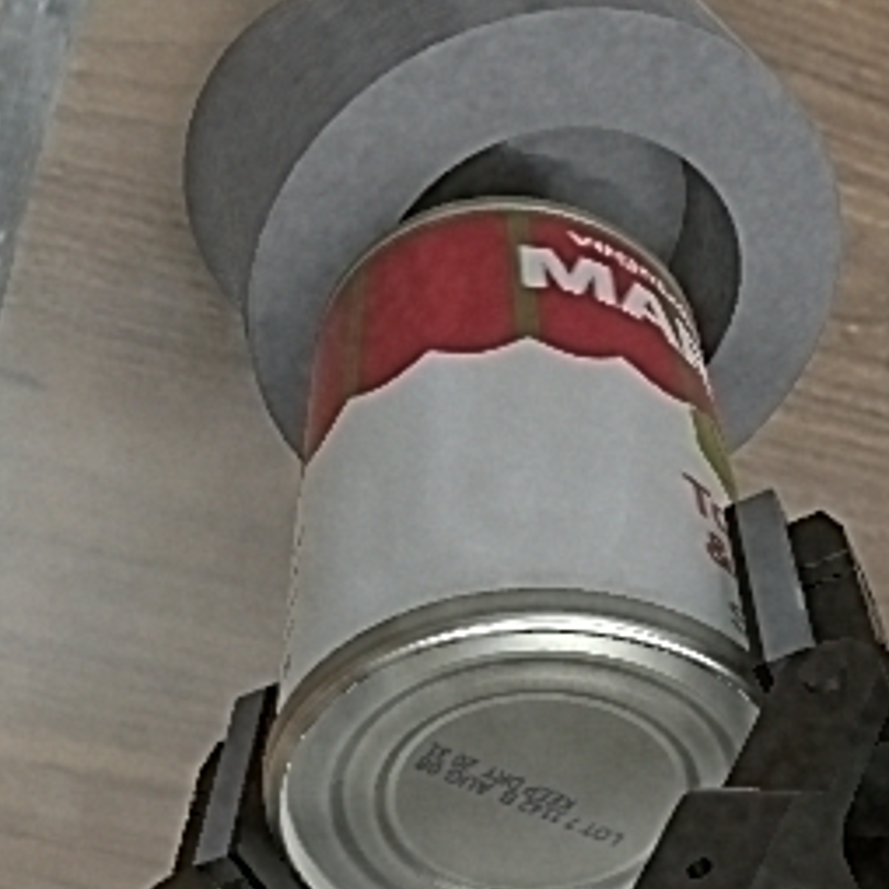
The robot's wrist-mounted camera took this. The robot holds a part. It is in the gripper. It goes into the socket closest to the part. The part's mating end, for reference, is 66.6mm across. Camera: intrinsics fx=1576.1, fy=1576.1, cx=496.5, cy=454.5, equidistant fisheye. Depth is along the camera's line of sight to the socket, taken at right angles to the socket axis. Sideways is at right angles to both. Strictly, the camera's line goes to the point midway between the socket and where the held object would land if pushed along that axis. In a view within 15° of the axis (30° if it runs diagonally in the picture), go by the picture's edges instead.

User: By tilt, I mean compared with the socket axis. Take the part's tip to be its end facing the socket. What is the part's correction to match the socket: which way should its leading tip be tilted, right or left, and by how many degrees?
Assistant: Left, 10 degrees

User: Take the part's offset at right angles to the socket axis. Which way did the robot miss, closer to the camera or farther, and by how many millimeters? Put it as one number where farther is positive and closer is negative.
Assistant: +2 mm

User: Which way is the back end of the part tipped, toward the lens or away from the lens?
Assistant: Toward the lens

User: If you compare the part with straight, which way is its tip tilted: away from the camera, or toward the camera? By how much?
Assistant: Away from the camera, 6 degrees
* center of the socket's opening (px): x=559, y=301
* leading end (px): x=506, y=367
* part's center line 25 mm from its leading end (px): x=511, y=452
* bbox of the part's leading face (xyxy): [315, 195, 698, 520]
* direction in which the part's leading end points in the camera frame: [-0.03, -0.58, 0.81]
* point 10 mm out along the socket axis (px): x=575, y=331
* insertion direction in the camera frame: [-0.24, -0.59, 0.77]
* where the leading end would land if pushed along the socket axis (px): x=495, y=343
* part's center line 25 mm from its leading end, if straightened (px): x=544, y=452
